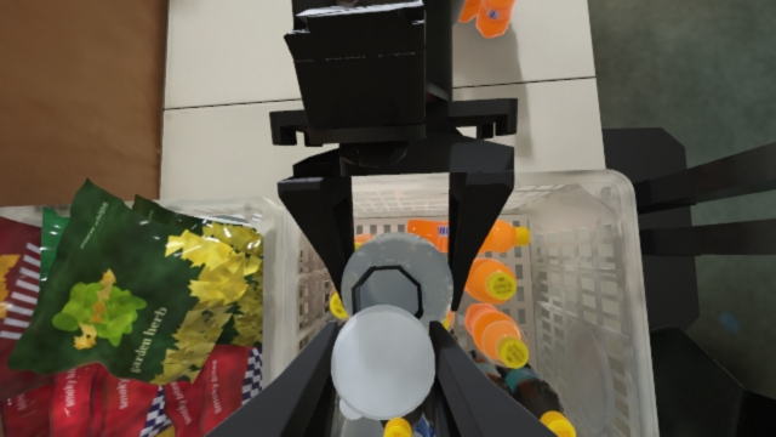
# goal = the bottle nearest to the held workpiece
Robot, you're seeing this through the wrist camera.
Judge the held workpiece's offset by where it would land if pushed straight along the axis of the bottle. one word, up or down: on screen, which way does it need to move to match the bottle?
up

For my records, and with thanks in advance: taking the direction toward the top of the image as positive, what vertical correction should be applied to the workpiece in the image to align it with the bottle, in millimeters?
+15.1 mm

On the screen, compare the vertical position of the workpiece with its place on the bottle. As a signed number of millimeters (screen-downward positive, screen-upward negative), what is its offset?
+15.1 mm

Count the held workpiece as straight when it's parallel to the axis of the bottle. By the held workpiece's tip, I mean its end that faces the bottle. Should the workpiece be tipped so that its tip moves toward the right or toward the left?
Its tip should move toward the right.

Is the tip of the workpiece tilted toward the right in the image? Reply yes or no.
no

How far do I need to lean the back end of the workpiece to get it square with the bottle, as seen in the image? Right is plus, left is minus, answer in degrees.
-5.5°
